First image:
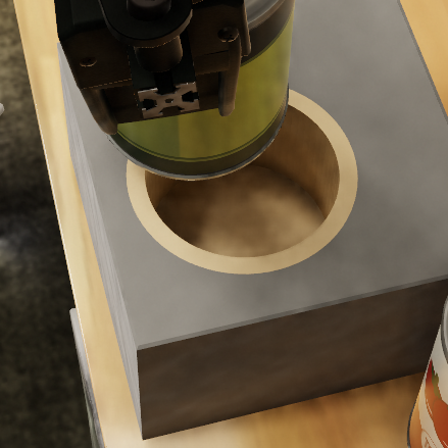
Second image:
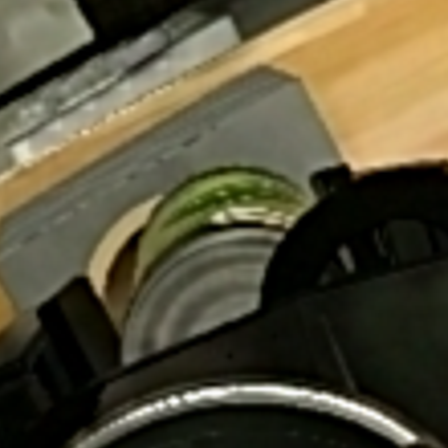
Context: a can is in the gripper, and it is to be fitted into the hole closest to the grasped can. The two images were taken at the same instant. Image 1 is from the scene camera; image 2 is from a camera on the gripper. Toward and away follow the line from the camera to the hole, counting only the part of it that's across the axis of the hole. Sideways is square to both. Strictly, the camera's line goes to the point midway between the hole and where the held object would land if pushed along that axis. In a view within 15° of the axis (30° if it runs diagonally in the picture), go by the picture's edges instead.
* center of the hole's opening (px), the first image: (242, 172)
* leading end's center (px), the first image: (192, 95)
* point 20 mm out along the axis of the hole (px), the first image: (245, 123)
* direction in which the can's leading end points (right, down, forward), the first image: [-0.06, 0.41, 0.91]
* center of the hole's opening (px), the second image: (195, 298)
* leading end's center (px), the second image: (235, 258)
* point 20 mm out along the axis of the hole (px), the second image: (207, 324)
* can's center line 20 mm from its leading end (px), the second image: (239, 284)
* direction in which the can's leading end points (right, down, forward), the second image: [-0.07, -0.32, 0.94]
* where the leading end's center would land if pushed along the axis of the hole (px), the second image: (224, 241)
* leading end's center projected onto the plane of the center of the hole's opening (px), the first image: (191, 135)
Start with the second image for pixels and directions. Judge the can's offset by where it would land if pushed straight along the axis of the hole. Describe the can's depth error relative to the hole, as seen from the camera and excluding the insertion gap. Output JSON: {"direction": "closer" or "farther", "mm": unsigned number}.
{"direction": "closer", "mm": 9}
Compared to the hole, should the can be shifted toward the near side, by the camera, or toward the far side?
Toward the far side, 9 mm.
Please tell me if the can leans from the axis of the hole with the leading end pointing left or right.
right
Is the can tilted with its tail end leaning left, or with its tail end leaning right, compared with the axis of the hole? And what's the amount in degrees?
7 degrees left
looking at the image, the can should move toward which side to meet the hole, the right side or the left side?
the left side
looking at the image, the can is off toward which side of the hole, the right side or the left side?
the right side
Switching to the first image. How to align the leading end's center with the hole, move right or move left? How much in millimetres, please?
12 mm right
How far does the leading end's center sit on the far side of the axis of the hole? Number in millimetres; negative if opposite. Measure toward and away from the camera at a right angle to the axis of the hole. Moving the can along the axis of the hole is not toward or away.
+10
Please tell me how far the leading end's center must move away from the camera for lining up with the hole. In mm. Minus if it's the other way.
-10
